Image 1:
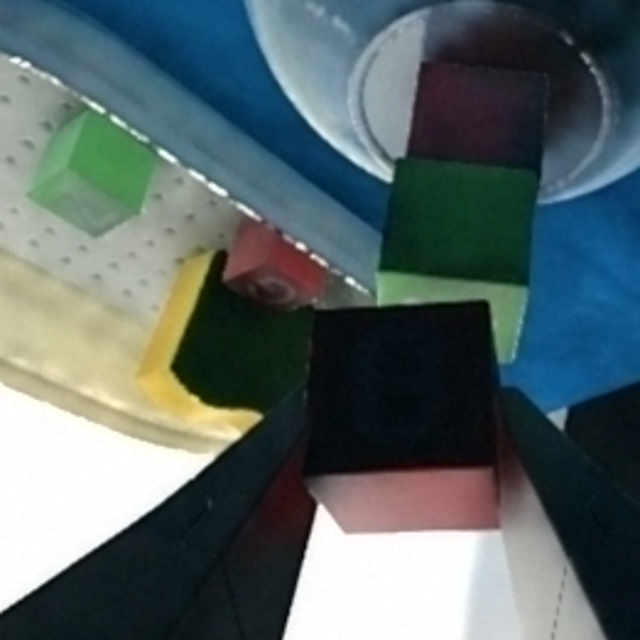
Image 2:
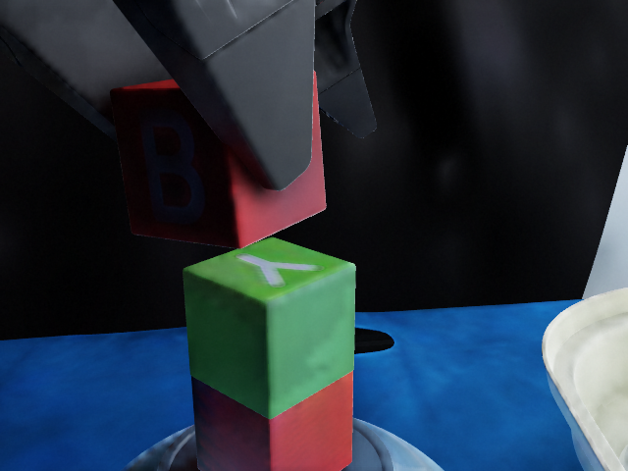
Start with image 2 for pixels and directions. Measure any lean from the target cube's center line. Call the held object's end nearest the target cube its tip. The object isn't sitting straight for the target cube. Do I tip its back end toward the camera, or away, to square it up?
Toward
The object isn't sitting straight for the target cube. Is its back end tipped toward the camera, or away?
Away
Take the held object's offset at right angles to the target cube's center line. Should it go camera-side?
No.
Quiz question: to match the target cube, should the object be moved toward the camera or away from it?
Away from it
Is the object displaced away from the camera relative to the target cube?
No
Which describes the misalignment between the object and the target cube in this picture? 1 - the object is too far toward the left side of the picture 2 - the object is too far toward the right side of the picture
1
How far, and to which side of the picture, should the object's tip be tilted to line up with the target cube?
4° to the left
